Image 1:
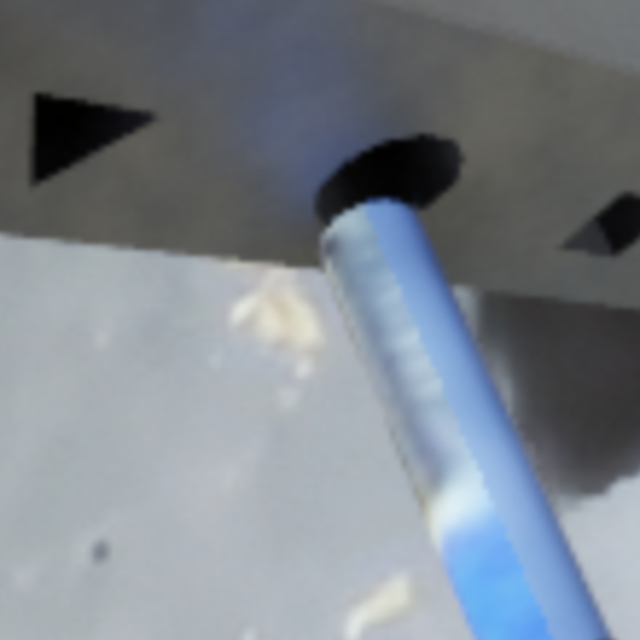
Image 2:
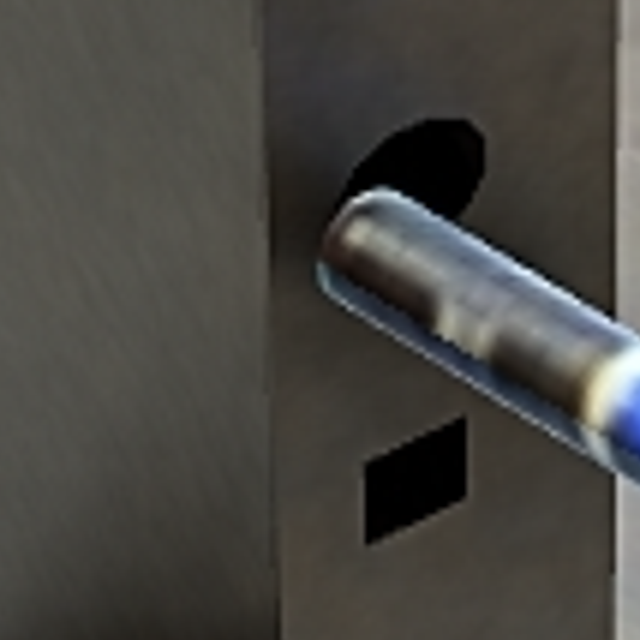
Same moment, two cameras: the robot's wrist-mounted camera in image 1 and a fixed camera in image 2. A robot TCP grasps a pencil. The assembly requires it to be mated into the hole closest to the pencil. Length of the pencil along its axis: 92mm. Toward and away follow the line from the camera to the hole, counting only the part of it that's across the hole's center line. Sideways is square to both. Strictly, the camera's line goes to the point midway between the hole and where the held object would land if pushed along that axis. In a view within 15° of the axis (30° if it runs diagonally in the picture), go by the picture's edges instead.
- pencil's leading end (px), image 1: (370, 240)
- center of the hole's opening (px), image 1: (389, 184)
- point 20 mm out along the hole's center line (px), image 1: (487, 410)
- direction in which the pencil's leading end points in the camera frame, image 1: [-0.34, -0.75, 0.56]
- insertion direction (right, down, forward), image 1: [-0.37, -0.86, 0.35]
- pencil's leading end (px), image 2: (365, 245)
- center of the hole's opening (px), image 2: (410, 189)
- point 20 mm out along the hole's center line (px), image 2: (576, 370)
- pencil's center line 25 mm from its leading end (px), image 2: (615, 397)
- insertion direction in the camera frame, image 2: [-0.53, -0.59, 0.61]
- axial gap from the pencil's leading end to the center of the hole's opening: 1.7 mm
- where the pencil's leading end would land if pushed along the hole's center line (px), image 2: (351, 230)
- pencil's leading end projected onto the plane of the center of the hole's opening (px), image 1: (362, 222)
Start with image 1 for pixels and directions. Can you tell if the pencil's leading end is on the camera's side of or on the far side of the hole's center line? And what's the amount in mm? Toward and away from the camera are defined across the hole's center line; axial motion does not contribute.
far side, 3.8 mm
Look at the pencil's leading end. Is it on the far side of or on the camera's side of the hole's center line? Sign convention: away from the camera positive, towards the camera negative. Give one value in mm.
3.8
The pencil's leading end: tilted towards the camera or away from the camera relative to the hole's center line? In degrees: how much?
away, 13.6°
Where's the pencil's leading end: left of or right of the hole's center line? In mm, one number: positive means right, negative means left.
-3.0
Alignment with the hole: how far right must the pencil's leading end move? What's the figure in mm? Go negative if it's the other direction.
3.0
